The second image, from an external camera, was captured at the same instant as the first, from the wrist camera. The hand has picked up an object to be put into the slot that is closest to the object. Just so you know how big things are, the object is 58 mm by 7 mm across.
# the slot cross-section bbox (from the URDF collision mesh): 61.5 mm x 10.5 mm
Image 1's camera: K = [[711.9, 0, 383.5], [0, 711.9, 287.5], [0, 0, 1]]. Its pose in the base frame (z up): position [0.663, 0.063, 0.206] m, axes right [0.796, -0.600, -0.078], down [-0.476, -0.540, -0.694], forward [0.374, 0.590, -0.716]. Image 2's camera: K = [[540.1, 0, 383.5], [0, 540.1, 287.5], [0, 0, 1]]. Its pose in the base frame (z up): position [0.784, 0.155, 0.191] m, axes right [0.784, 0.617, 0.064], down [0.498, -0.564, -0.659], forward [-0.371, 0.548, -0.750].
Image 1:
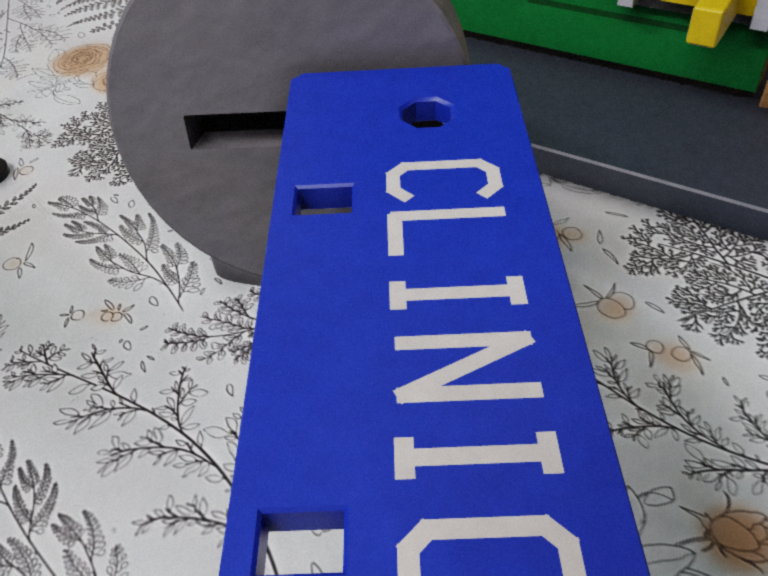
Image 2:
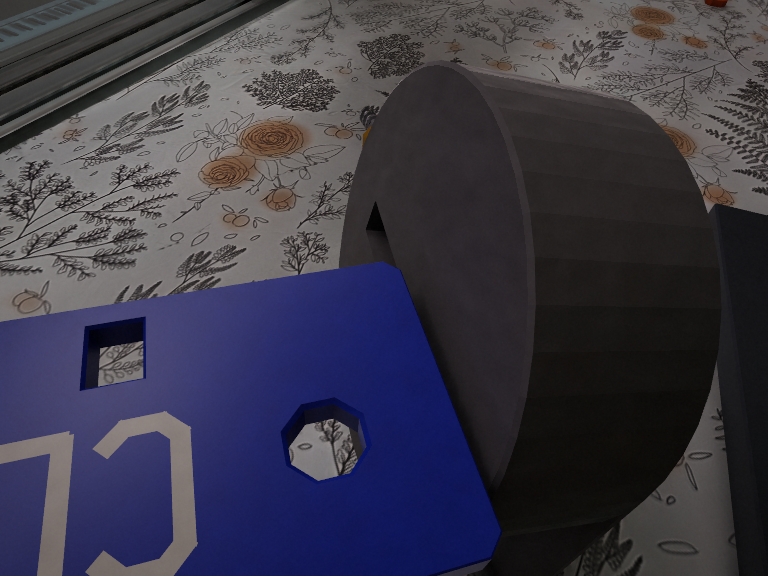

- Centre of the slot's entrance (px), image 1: (290, 128)
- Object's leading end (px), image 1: (400, 79)
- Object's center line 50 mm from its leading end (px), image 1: (407, 195)
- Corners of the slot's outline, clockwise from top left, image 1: (183, 115), (395, 106), (397, 141), (190, 149)
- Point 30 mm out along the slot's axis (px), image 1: (270, 171)
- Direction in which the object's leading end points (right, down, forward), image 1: [-0.02, -0.72, 0.70]
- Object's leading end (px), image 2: (440, 388)
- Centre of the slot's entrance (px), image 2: (395, 300)
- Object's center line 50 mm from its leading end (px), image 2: (144, 452)
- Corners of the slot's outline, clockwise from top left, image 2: (375, 200), (439, 402), (421, 428), (365, 229)
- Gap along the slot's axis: 4 mm
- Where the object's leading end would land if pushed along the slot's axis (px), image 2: (458, 387)
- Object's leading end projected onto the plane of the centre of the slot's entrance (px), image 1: (400, 75)
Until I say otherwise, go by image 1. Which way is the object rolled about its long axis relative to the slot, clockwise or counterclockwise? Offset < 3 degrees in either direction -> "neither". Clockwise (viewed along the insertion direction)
neither
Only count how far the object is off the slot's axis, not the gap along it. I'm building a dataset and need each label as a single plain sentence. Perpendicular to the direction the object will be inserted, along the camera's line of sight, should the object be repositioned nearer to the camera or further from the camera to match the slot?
It should be repositioned further from the camera.
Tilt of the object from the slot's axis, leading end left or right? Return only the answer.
Left
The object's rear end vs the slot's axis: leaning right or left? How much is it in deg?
Right, 8 degrees
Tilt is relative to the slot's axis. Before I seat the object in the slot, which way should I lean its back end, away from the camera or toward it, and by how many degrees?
Toward the camera, by 11 degrees.
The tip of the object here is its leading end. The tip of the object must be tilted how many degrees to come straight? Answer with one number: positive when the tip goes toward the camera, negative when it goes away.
-11°
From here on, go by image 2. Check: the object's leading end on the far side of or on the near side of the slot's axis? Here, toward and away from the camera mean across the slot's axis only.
Near side
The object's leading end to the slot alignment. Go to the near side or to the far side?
Far side
